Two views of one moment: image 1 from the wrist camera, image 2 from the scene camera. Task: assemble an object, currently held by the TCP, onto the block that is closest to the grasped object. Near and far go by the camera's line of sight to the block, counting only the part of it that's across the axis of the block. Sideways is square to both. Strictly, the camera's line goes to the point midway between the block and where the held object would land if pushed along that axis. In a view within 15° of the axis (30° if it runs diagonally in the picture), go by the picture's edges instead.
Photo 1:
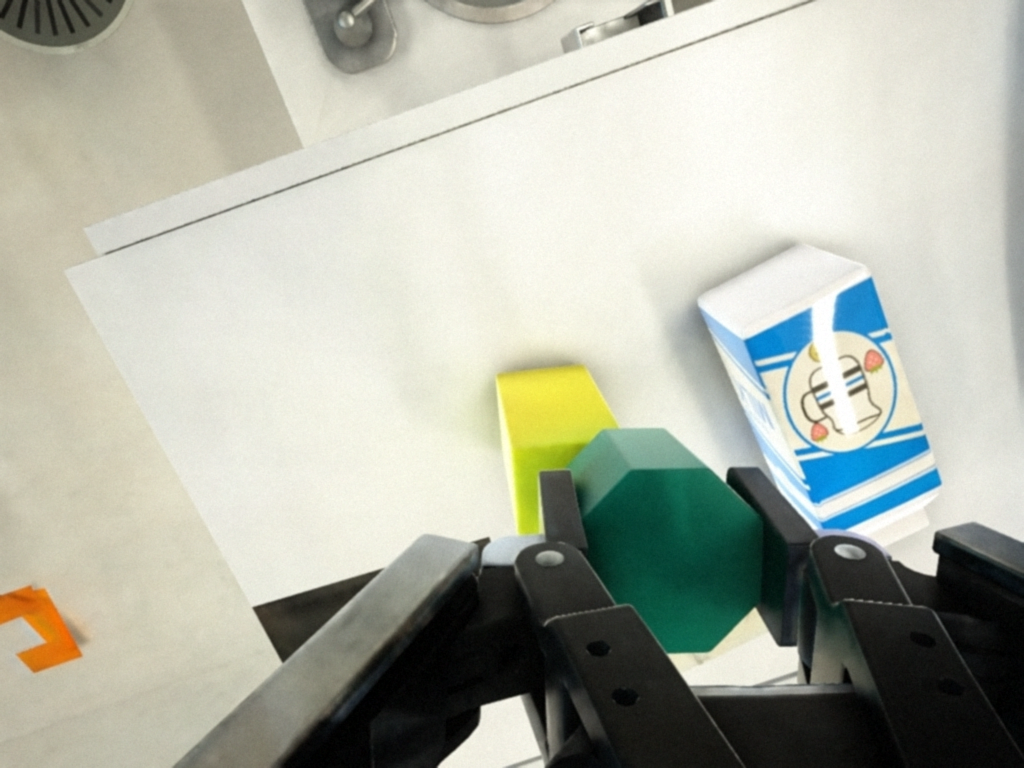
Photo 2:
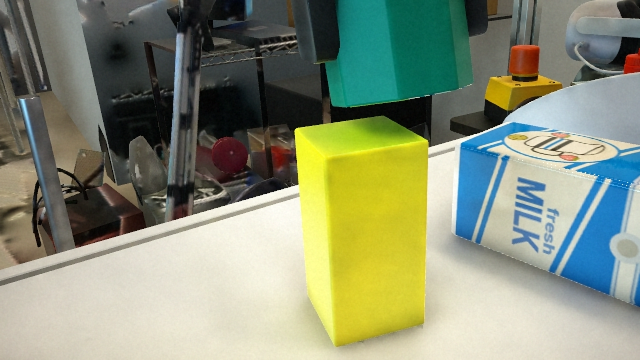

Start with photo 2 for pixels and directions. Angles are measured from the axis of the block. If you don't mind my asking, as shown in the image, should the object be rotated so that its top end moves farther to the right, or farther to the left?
Its top end should move 8° farther to the right.
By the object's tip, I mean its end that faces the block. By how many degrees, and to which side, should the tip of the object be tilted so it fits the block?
8° to the left
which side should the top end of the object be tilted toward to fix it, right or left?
right
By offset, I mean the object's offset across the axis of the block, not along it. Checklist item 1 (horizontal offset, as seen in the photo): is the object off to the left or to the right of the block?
Right
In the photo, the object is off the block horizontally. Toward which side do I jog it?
The left side
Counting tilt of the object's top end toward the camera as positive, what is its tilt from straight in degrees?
-10°
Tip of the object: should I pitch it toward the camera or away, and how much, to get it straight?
Away, 10°
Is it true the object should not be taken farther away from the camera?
Yes
